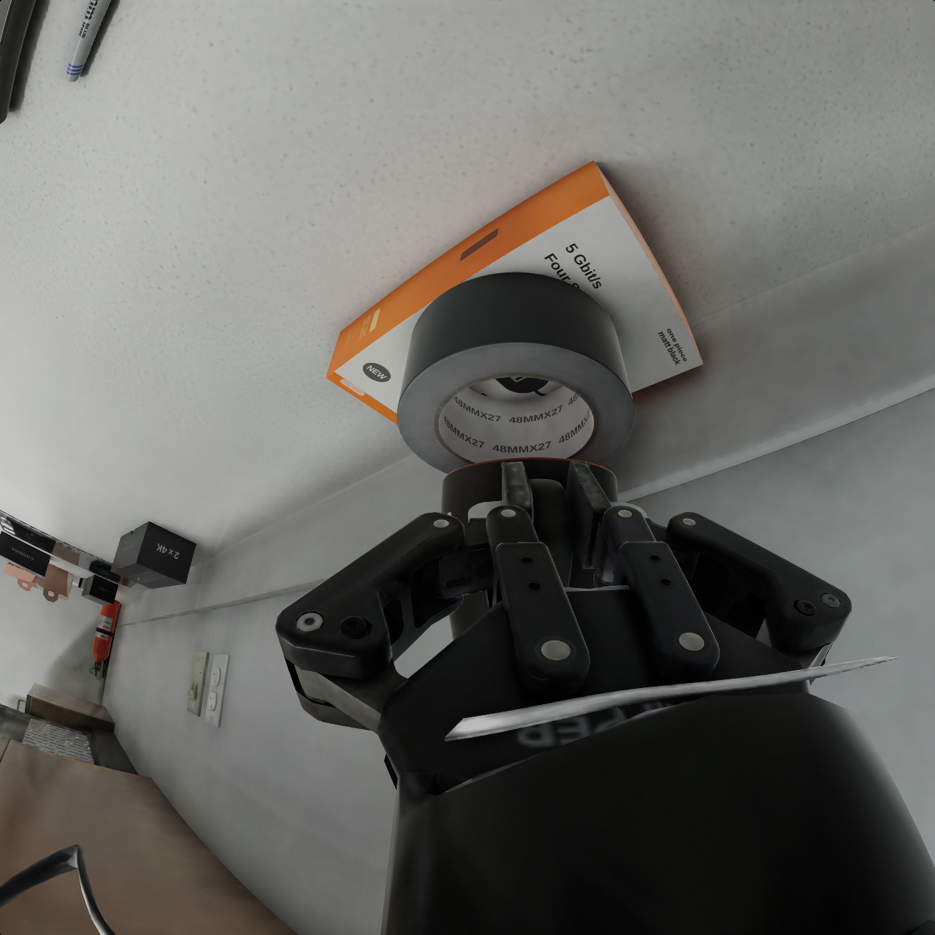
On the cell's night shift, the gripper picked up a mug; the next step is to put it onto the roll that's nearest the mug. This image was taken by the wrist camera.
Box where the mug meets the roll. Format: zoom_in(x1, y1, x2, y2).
zoom_in(300, 140, 770, 610)
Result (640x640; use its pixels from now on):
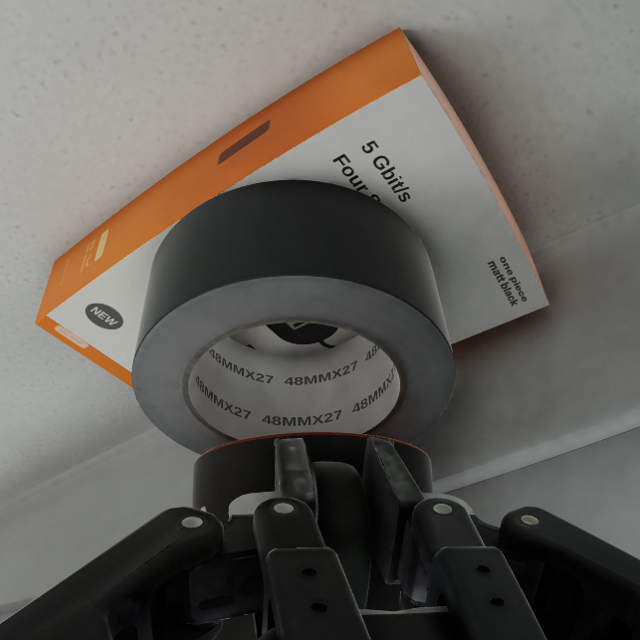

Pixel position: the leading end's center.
(312, 467)

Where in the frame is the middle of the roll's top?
(294, 394)

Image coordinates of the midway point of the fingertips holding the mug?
(332, 475)

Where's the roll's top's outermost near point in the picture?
(287, 273)

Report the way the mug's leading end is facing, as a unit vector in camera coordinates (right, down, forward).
[0.02, -0.96, 0.29]

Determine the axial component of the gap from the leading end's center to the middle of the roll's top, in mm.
19 mm

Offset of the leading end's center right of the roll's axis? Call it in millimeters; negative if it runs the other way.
6

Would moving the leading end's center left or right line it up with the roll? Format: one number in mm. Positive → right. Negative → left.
-6

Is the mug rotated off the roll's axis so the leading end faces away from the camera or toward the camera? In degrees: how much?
toward, 14°

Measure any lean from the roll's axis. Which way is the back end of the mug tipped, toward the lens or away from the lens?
Away from the lens

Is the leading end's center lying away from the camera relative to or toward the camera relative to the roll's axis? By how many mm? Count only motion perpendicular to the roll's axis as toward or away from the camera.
away, 20 mm
